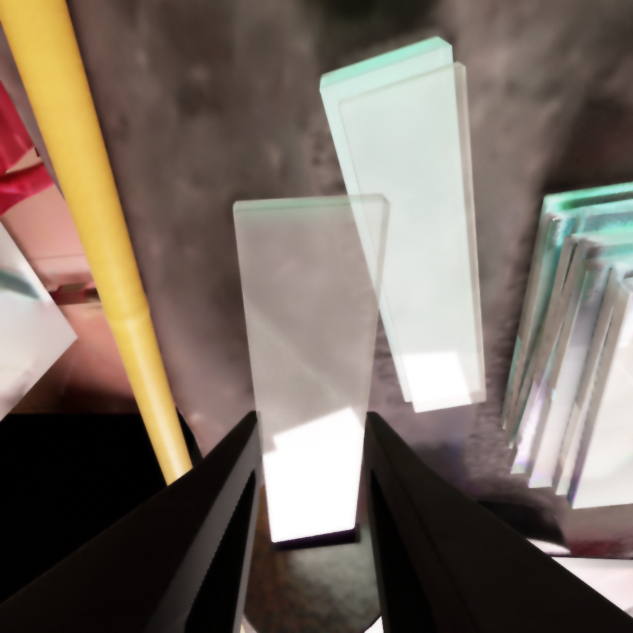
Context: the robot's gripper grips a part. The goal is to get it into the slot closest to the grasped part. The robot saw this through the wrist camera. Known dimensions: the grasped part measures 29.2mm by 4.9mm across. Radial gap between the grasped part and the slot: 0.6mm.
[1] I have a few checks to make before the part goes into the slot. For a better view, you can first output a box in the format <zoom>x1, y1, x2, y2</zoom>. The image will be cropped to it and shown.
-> <zoom>0, 230, 390, 620</zoom>
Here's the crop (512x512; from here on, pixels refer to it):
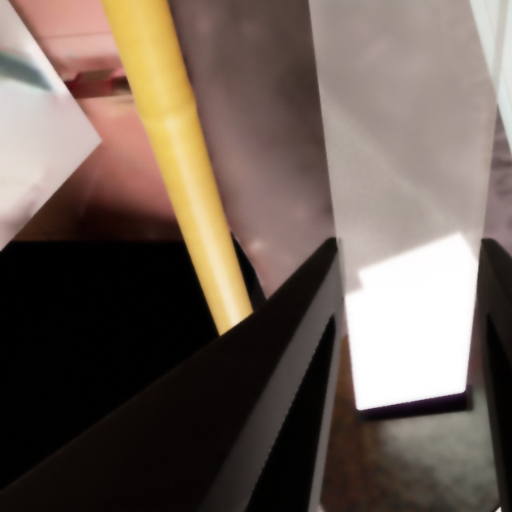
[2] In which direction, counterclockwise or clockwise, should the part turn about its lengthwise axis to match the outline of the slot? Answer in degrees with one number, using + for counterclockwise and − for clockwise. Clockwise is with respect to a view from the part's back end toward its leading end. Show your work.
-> Across its leading end, its midline runs from x=355, y=401 to x=463, y=383
Matched to the slot, that would run from x=355, y=391 to x=464, y=393
So it's rolled about 11° counterclockwise
Answer: -11
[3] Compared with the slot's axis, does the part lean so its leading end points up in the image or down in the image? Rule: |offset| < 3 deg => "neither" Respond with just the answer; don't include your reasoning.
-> Down
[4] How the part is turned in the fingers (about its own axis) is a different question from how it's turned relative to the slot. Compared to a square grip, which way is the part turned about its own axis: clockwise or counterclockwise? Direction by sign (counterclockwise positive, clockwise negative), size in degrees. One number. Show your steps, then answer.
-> Across its leading end, its midline runs from x=355, y=401 to x=463, y=383
Square in the fingers, that would run from x=355, y=392 to x=464, y=392
So it's rolled about 10° counterclockwise
Answer: 10
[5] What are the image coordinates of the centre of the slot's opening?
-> x=412, y=404
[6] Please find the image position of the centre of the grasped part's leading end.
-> x=410, y=392
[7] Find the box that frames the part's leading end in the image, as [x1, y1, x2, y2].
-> [355, 374, 465, 411]
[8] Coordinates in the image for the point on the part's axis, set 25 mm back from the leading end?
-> x=410, y=338
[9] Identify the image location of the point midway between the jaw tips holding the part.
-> x=411, y=260
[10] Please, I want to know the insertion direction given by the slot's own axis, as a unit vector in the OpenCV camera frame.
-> [0.29, 0.73, 0.62]
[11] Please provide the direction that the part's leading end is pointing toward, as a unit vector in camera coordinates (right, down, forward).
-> [-0.01, 0.82, 0.58]
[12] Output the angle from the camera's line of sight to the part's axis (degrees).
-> 27
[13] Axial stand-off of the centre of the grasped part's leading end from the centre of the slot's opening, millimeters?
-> 7.1 mm
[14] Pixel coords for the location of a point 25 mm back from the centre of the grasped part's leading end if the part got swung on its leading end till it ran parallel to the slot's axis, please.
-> x=378, y=349
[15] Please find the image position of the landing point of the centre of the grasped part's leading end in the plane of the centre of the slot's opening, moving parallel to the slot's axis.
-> x=418, y=402
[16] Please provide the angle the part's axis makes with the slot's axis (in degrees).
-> 18
